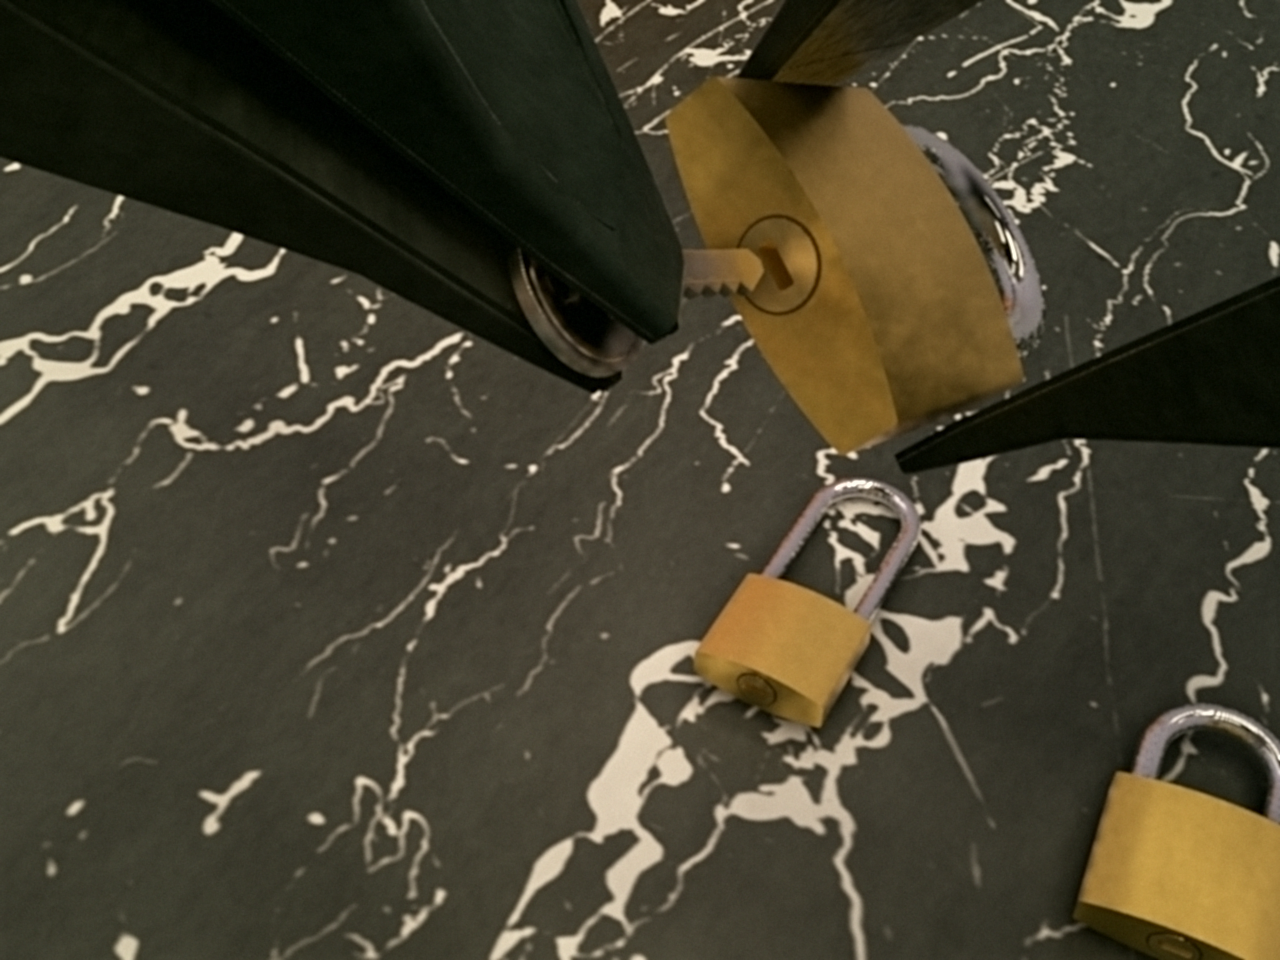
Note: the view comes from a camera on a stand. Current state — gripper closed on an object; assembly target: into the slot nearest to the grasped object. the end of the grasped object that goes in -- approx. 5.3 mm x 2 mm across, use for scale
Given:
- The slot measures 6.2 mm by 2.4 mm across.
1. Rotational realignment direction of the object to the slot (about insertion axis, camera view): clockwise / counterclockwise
counterclockwise
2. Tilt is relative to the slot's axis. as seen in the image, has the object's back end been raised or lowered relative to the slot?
it's been raised.
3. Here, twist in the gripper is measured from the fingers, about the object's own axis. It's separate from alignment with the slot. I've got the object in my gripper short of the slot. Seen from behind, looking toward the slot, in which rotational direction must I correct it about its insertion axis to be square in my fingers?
Counter-clockwise
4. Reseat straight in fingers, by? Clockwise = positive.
-4.8°
